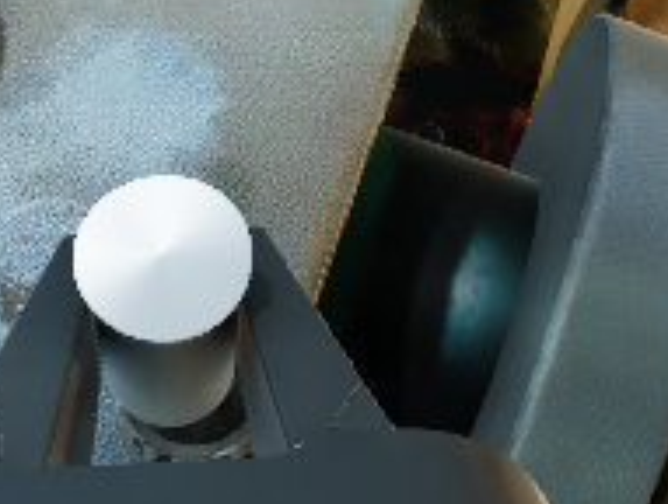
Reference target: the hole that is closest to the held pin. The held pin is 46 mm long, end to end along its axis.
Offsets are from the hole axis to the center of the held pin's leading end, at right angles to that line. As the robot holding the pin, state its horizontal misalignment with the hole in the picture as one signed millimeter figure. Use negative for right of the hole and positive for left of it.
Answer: +3.7 mm

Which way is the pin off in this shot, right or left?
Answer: It's off to the left.

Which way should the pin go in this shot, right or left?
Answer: It should go right.

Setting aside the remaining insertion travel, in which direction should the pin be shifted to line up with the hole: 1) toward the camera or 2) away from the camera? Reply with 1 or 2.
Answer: 1

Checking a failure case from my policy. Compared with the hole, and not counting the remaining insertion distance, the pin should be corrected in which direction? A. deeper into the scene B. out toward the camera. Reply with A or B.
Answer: B

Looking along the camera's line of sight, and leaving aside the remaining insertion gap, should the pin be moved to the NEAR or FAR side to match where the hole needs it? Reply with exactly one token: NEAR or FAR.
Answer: NEAR
